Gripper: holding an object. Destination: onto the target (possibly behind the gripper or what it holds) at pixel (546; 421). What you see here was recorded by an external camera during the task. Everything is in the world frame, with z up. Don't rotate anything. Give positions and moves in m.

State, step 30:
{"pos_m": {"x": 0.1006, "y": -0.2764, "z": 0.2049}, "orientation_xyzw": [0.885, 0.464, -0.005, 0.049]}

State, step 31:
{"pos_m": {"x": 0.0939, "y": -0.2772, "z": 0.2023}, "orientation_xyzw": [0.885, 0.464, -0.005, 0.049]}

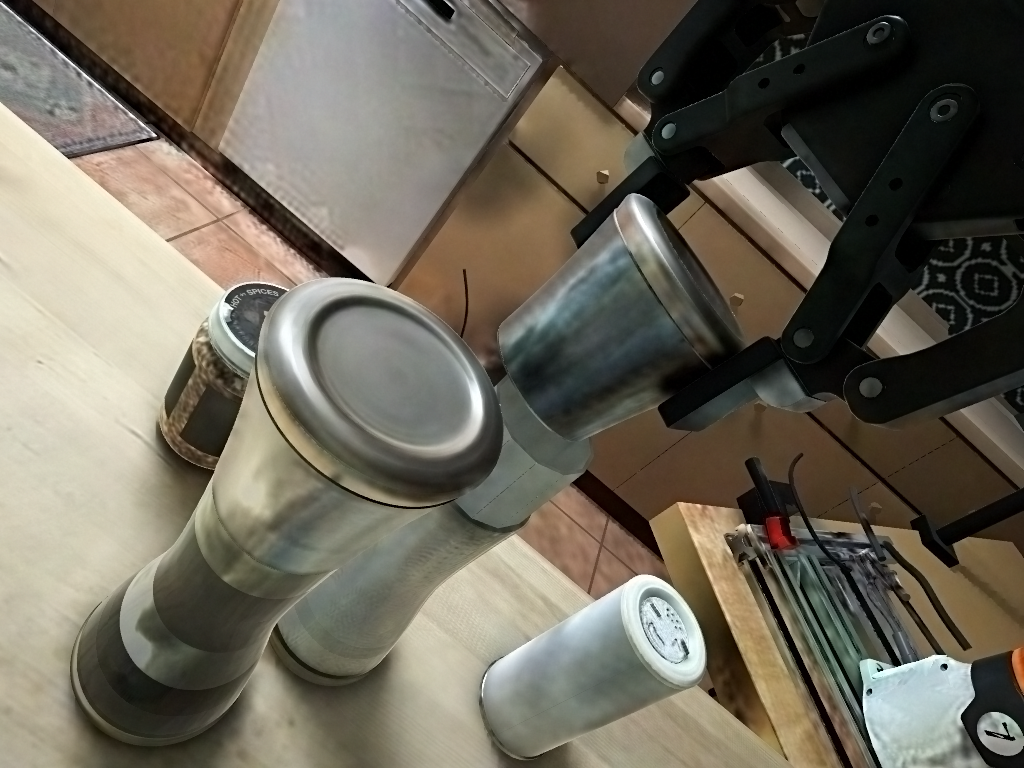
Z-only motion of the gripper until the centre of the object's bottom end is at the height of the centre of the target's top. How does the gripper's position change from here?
{"x": 0.0000, "y": 0.0000, "z": -0.0082}

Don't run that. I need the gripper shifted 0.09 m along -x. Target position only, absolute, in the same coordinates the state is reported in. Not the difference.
{"x": 0.0039, "y": -0.2772, "z": 0.2023}

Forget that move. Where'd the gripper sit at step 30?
{"x": 0.1006, "y": -0.2764, "z": 0.2049}

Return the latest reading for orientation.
[0.885, 0.464, -0.005, 0.049]
